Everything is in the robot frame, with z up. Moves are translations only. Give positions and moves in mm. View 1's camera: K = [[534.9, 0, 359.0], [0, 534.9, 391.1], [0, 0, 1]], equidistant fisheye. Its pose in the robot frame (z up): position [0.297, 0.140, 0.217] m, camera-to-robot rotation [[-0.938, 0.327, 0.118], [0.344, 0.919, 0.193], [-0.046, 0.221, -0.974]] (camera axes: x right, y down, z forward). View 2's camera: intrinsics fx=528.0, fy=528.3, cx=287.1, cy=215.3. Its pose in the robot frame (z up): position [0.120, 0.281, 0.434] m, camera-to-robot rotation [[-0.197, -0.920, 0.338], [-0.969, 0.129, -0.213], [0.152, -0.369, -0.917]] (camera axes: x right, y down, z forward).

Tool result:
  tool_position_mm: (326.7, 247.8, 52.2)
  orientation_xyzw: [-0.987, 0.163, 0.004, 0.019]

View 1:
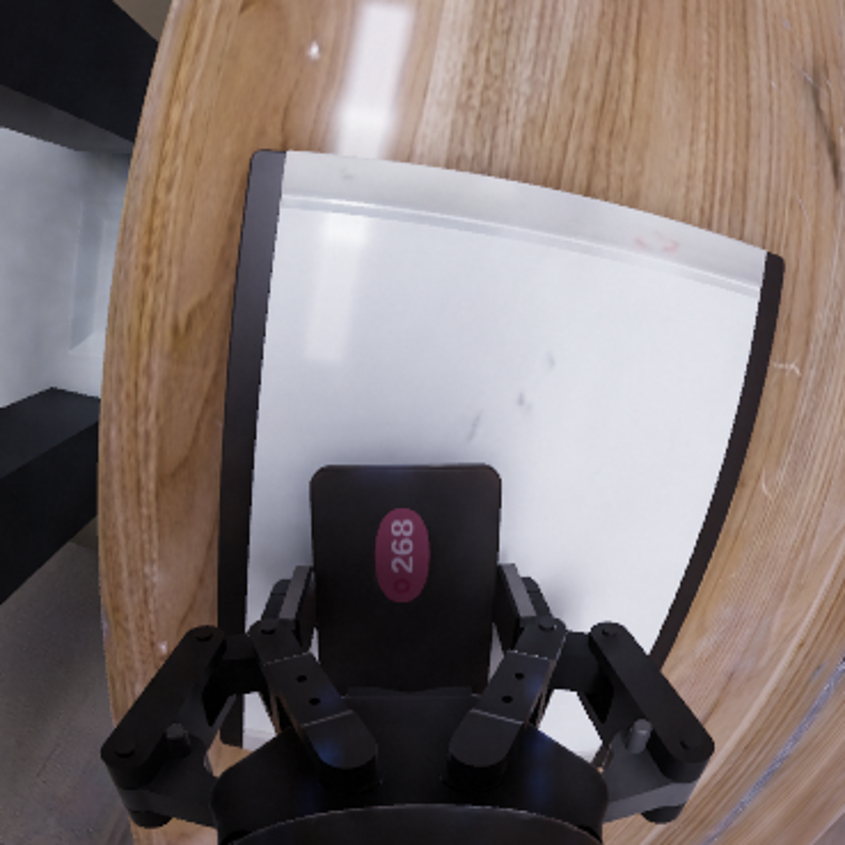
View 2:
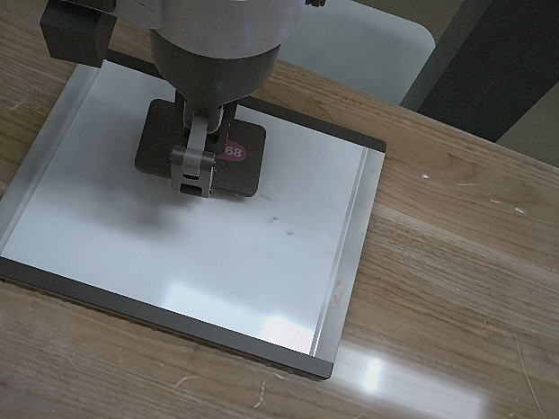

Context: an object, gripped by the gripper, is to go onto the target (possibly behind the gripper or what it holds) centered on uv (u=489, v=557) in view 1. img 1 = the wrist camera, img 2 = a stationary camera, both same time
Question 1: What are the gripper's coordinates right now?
(326.7, 247.8, 52.2)
